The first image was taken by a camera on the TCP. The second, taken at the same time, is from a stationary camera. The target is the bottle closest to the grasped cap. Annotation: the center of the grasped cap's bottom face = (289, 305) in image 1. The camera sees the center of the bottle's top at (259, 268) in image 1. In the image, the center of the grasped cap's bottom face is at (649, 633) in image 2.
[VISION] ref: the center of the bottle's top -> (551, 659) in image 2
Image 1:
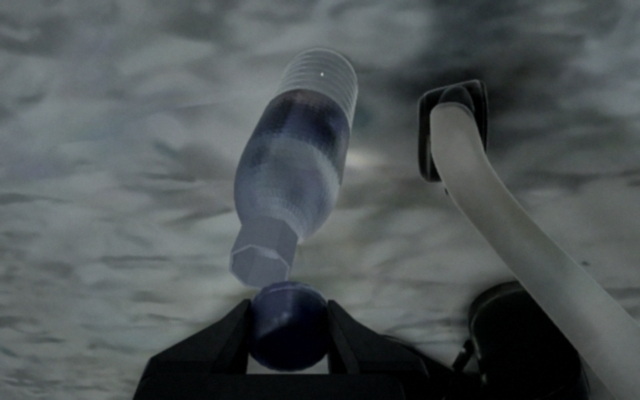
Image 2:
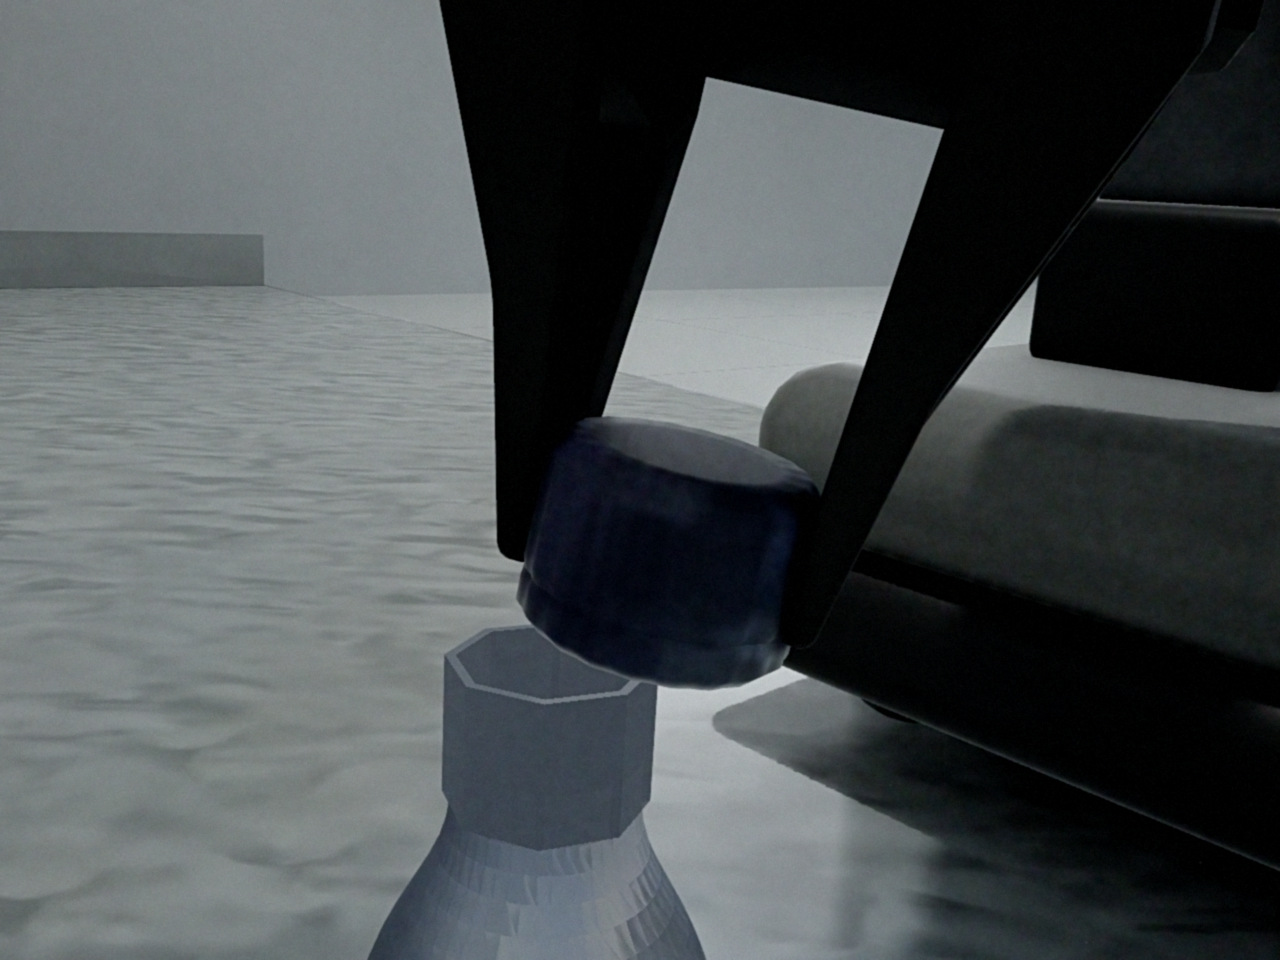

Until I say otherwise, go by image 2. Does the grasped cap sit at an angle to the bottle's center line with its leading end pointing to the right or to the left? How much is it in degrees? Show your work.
Leading end at (649, 633)
20 mm back along its center line: (684, 483)
If it were straight, that would be at (658, 479)
The difference has a component of 26.2 px to the right
At about 8.23 px/mm, that's 26.2 / 8.23 = 3.2 mm
Its rear end leans asin(3.2 / 20) = 9° that way, so its leading end points to the left
Answer: 9° left
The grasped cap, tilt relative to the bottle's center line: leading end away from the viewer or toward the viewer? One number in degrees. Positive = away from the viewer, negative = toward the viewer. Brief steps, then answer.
If it were straight, the grasped cap would be seen about 69° from end-on
It's seen about 68° from end-on
Its rear end leans 69 - 68 = 1° toward the viewer, so its leading end points away from the viewer
Answer: +1
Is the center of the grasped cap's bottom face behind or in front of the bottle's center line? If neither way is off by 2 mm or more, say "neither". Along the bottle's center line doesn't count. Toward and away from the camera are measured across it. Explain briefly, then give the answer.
Image 2: leading end at (649, 633), bottle at (551, 659)
Image 1: leading end at (289, 305), bottle at (259, 268)
Let g be the gap along the axis, d the offset away from image 2's camera, and s the offset to the right in image 2
s ≈ 12.6 mm
In image 2 it looks 3.6 mm out along the axis: 0.92 g + 0.38 d - 0.02 s = 3.6
In image 1 it looks 11.2 mm out along the axis: 0.73 g - 0.59 d - 0.34 s = 11.2
Solving: g = 9.9 mm, d = -13.9 mm
Answer: In front
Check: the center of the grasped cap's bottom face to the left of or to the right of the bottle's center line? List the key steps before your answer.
Leading end at (649, 633), bottle at (551, 659)
Gap along the axis ≈ 9.9 mm
Pushed straight on, it lands at (644, 706)
Its miss has a component of 94.8 px to the right
Scale that way ≈ 7.54 px/mm
Offset = 94.8 / 7.54 = 12.6 mm
Answer: Right
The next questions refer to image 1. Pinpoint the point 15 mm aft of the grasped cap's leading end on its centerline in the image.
(288, 332)
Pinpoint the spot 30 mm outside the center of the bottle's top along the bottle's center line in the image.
(241, 321)
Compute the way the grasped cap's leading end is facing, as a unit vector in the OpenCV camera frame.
[-0.03, -0.58, 0.81]
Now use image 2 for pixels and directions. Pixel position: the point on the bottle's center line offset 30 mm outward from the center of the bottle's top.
(560, 447)
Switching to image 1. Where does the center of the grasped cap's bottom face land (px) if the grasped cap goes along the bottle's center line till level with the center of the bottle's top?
(293, 288)
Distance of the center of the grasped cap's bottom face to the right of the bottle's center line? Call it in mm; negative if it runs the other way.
+17.6
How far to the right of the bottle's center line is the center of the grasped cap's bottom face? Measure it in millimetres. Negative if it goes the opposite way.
+17.6
